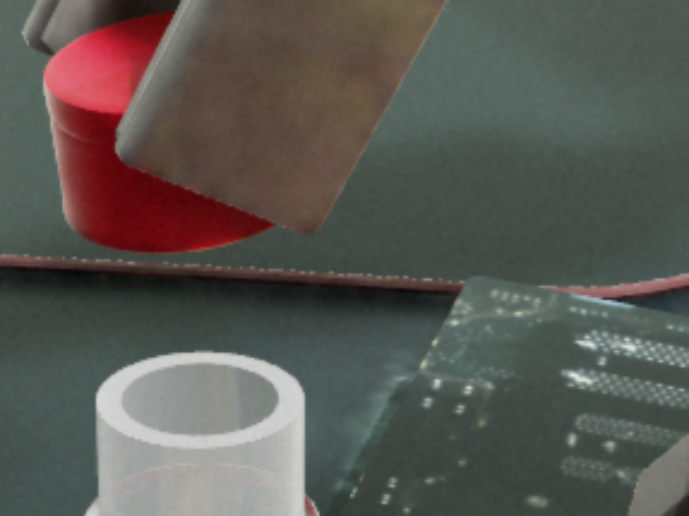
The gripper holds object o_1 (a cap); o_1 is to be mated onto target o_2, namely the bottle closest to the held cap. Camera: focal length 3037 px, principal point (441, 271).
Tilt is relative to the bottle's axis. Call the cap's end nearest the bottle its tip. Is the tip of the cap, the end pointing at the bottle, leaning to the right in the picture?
Yes
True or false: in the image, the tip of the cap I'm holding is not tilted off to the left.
True
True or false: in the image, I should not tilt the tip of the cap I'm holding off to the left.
False
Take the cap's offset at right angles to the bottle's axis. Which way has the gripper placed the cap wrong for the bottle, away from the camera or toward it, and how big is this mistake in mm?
Away from the camera, 5 mm.
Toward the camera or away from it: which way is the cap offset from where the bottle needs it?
Away
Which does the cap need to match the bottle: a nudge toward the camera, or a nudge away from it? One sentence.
It needs a nudge toward the camera.
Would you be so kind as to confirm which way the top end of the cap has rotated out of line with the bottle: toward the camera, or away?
Toward
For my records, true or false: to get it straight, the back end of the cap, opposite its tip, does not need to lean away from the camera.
False
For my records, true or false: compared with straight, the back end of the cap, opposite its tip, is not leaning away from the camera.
True
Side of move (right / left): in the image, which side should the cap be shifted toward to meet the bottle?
Right
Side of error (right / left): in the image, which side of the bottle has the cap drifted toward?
Left
